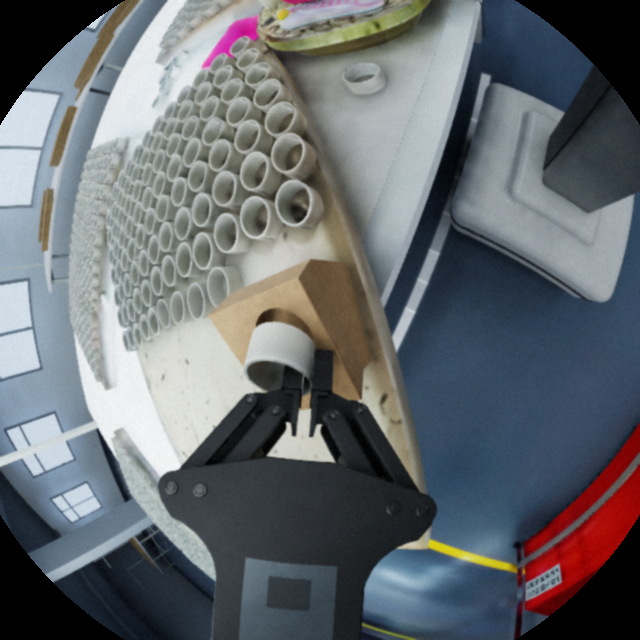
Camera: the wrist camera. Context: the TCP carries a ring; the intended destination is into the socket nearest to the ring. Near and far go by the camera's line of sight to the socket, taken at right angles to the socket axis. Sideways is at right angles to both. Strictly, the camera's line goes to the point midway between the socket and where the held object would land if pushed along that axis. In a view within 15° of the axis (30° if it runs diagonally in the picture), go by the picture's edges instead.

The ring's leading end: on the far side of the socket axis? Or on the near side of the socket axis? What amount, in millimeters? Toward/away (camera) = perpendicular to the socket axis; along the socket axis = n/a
near side, 1.7 mm
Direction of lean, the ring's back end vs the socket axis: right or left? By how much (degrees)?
right, 13 degrees
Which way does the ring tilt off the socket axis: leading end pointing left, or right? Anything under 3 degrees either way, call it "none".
left
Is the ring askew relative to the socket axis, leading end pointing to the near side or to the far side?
near side
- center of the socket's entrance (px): (285, 340)
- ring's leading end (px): (284, 345)
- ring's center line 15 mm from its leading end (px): (279, 375)
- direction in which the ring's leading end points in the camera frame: [0.05, -0.76, 0.65]
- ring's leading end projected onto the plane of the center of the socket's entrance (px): (287, 338)
